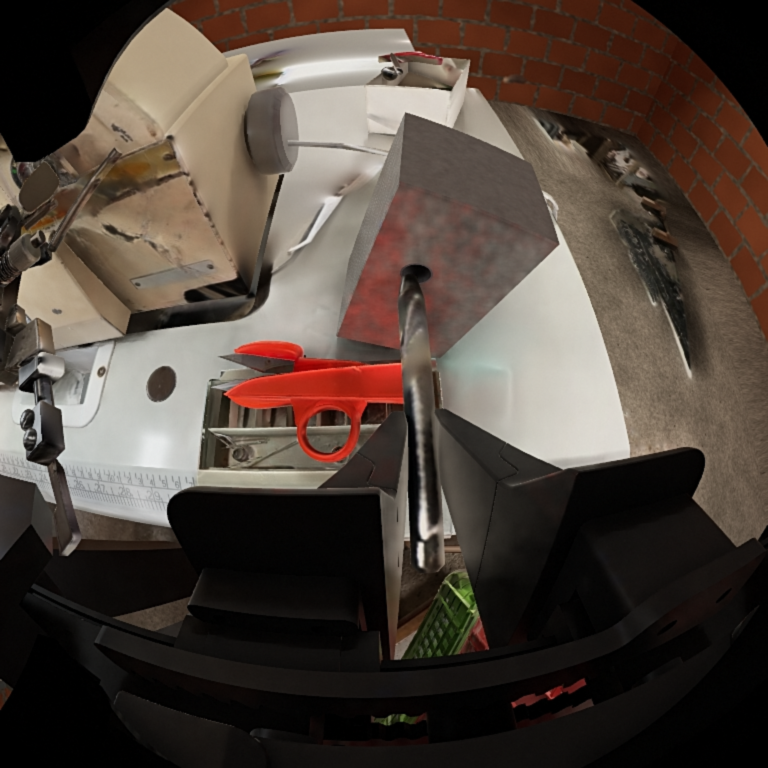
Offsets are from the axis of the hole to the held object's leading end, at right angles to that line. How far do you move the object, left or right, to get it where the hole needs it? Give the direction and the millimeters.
2.7 mm right
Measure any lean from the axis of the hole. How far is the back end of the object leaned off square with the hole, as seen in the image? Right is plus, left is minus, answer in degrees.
6.2°
